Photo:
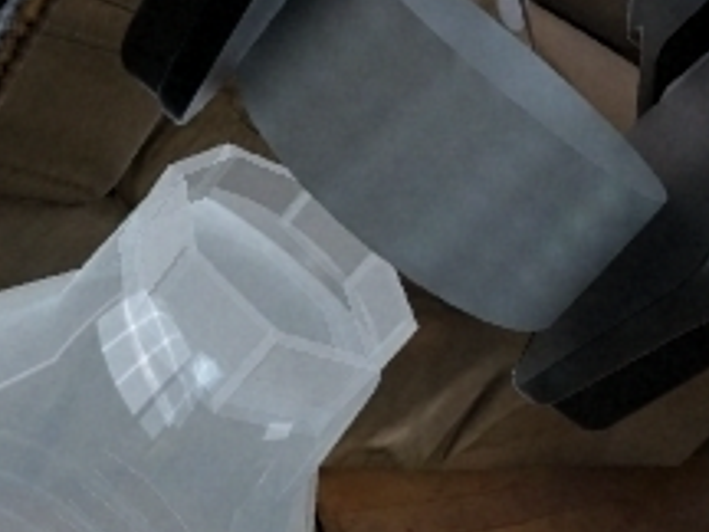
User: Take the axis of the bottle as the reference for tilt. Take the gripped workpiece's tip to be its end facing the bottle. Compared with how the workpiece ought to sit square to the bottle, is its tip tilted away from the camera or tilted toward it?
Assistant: Toward it
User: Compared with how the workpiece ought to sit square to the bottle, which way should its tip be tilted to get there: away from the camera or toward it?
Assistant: Away from the camera
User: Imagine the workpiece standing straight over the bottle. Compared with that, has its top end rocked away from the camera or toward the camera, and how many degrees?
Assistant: Away from the camera, 6 degrees.
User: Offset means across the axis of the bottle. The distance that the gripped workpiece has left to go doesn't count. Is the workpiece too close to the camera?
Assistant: Yes.
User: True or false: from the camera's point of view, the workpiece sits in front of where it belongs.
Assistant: True
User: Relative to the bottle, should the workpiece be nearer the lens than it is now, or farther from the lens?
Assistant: Farther
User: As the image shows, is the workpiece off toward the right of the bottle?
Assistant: Yes
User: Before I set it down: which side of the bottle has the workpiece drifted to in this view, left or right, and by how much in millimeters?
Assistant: Right, 2.9 millimeters
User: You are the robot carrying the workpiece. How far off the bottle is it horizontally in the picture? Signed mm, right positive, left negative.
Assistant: +2.9 mm
